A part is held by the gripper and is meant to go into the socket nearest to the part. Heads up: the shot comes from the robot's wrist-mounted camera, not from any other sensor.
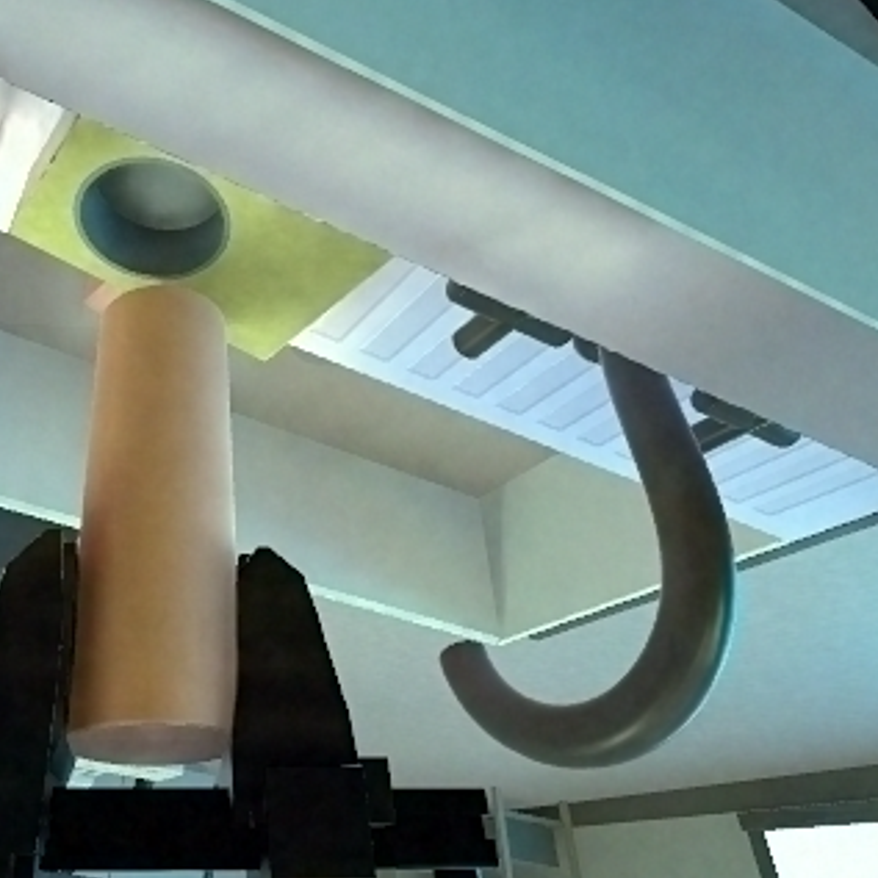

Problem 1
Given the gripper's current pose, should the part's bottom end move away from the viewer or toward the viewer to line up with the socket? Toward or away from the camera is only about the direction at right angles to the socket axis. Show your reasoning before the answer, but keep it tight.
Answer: Leading end at (163, 329), socket at (152, 223)
Gap along the axis ≈ 15.3 mm
Pushed straight in, it lands at (170, 282)
Its miss has a component of 54.6 px away from the viewer
Scale that way ≈ 3.12 px/mm
Offset = 54.6 / 3.12 = 17.5 mm
Answer: Toward
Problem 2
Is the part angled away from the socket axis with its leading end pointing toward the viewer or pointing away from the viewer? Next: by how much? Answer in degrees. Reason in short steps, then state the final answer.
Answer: Leading end at (163, 329)
50 mm back along its center line: (158, 524)
If it were straight, that would be at (132, 525)
The difference has a component of 4.0 px toward the viewer
At about 2.34 px/mm, that's 4.0 / 2.34 = 1.7 mm
Its tail end leans asin(1.7 / 50) = 2° that way, so its leading end points away from the viewer
Answer: Away, 2°
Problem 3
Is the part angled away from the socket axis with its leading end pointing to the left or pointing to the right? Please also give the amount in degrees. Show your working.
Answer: Leading end at (163, 329)
50 mm back along its center line: (158, 524)
If it were straight, that would be at (132, 525)
The difference has a component of 25.2 px to the right
At about 5.24 px/mm, that's 25.2 / 5.24 = 4.8 mm
Its tail end leans asin(4.8 / 50) = 6° that way, so its leading end points to the left
Answer: Left, 6°
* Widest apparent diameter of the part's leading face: 126 px
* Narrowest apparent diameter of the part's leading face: 85 px
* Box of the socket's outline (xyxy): [79, 162, 224, 275]
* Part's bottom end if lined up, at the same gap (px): (142, 271)
